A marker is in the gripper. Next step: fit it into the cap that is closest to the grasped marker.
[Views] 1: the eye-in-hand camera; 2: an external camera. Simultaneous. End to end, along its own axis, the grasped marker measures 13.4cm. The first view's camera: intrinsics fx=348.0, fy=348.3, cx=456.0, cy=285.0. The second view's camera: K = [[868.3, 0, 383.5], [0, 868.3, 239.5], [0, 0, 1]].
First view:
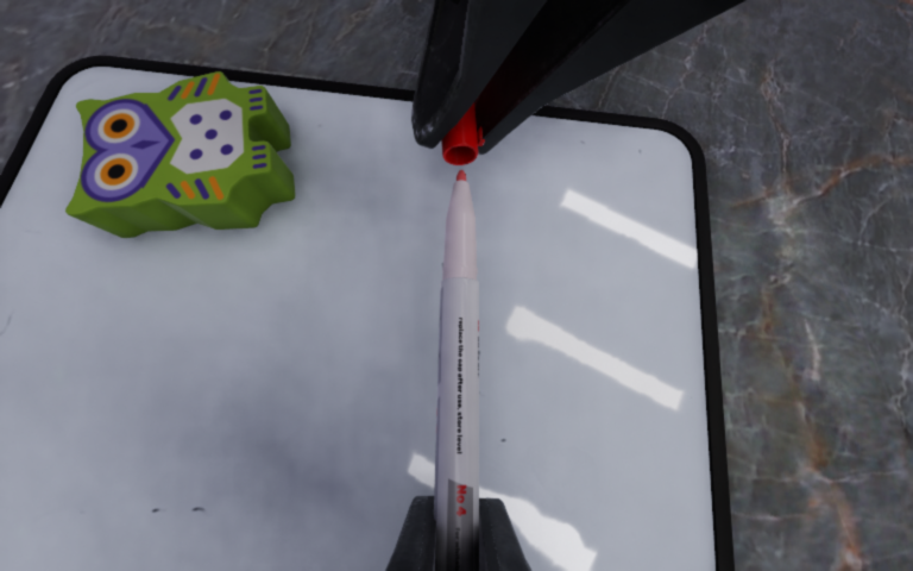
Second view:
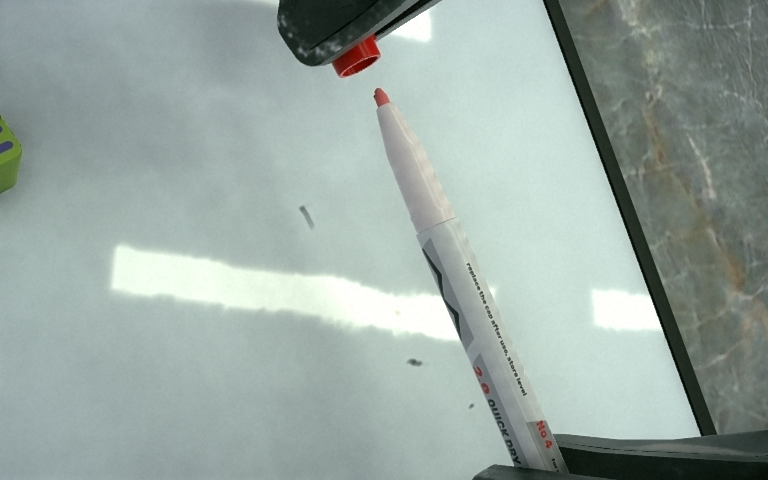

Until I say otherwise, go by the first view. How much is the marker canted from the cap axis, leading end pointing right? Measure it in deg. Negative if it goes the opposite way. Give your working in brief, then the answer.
Leading end at (461, 170)
50 mm back along its center line: (459, 349)
If it were straight, that would be at (475, 349)
The difference has a component of 16.0 px left
At about 4.02 px/mm, that's 16.0 / 4.02 = 4.0 mm
Its tail end leans asin(4.0 / 50) = 5° that way, so its leading end points right
Answer: 5

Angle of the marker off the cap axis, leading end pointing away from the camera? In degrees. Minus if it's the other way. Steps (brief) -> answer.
If it were straight, the marker would be seen about 58° from end-on
It's seen about 58° from end-on
Its tail end leans 58 - 58 = 0°
Answer: 0

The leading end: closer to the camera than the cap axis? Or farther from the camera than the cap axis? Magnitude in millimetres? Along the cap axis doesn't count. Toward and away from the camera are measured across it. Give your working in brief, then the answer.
The first view: leading end at (461, 170), cap at (460, 155)
The second view: leading end at (377, 88), cap at (360, 66)
Let g be the gap along the axis, d the offset away from the first view's camera, and s the offset to the right in the first view
s ≈ 0.0 mm
In the first view it looks 4.1 mm out along the axis: 0.83 g + 0.56 d = 4.1
In the second view it looks 5.9 mm out along the axis: 0.98 g + 0.18 d + 0.1 s = 5.9
Solving: g = 6.4 mm, d = -2.2 mm
Answer: 2.2 mm closer
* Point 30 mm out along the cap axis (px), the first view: (467, 251)
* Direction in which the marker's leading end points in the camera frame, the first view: [0.02, -0.97, 0.25]
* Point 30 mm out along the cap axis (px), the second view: (422, 187)
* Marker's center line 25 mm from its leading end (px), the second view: (422, 193)
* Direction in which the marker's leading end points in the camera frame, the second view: [-0.39, -0.92, 0.06]
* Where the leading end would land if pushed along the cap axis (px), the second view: (363, 62)
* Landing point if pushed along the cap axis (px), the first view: (460, 150)
